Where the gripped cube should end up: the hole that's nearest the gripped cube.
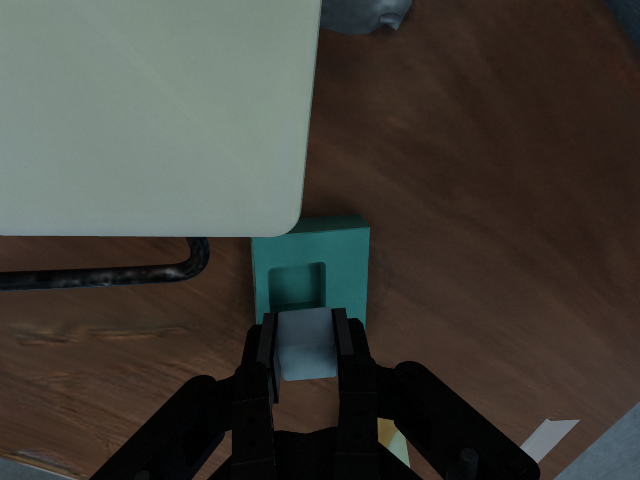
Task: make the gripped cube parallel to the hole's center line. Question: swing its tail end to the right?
yes

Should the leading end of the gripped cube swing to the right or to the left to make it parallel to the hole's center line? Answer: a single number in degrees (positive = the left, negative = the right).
12

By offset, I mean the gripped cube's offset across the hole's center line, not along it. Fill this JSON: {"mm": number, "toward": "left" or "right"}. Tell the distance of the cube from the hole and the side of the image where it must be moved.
{"mm": 1.2, "toward": "right"}

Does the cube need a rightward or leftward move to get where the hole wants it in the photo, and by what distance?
Rightward, 1.2 mm

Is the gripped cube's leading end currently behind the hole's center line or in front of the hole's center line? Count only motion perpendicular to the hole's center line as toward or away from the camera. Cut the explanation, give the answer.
behind

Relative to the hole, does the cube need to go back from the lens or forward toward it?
Forward toward the lens, 2.7 mm.

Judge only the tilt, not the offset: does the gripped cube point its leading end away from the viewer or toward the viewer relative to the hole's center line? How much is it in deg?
toward, 13°

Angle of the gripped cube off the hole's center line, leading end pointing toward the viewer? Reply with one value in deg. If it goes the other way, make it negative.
13

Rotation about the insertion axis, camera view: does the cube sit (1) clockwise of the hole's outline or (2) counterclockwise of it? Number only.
2

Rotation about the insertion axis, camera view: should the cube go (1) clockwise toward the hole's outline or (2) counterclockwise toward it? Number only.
1

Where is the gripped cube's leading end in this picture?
[305, 325]

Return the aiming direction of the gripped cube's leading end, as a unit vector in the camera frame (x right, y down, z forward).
[-0.05, -0.64, 0.76]

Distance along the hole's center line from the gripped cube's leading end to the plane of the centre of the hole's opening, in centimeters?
2.69 cm

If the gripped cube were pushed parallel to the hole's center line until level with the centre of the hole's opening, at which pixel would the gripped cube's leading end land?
[296, 296]

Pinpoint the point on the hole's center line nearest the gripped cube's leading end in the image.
[306, 320]
